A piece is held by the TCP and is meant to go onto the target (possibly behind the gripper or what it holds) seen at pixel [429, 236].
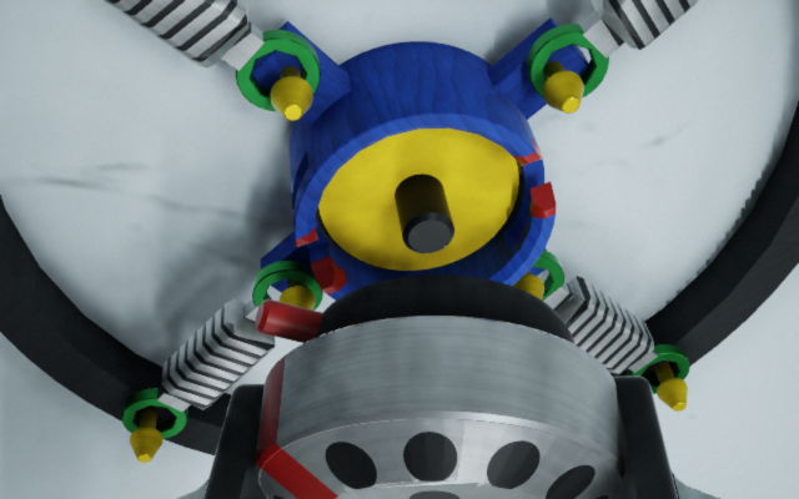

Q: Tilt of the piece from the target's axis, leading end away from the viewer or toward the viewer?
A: toward
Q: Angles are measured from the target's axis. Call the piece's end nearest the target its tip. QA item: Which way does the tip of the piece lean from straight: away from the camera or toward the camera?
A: The tip leans 14.4° toward the camera.
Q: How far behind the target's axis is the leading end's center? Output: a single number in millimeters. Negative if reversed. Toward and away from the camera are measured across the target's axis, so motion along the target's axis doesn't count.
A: -9.3
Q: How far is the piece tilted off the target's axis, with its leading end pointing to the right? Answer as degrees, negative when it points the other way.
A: 11.4
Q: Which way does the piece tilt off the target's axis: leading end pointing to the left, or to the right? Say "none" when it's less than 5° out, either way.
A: right
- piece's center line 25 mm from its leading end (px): x=438, y=466
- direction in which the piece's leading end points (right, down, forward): [0.03, -0.83, 0.55]
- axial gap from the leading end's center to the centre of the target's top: 40.6 mm
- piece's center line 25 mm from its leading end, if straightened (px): x=463, y=445
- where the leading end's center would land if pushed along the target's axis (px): x=410, y=207
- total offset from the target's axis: 9.7 mm
